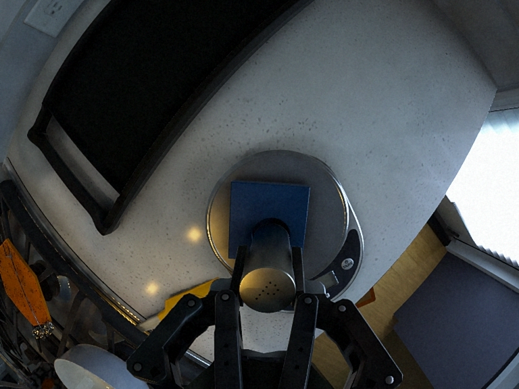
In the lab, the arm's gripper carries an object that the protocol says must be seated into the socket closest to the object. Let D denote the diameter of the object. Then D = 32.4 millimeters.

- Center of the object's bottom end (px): (271, 240)
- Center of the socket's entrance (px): (271, 236)
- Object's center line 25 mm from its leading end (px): (270, 252)
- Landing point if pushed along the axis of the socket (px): (271, 239)
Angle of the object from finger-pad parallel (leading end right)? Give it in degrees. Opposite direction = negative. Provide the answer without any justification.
-0.2
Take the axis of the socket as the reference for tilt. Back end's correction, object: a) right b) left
a
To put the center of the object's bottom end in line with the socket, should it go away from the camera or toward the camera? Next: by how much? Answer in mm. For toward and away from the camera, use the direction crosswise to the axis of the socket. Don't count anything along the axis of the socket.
3 mm toward
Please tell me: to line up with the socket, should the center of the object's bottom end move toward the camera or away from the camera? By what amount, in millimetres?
3 mm toward
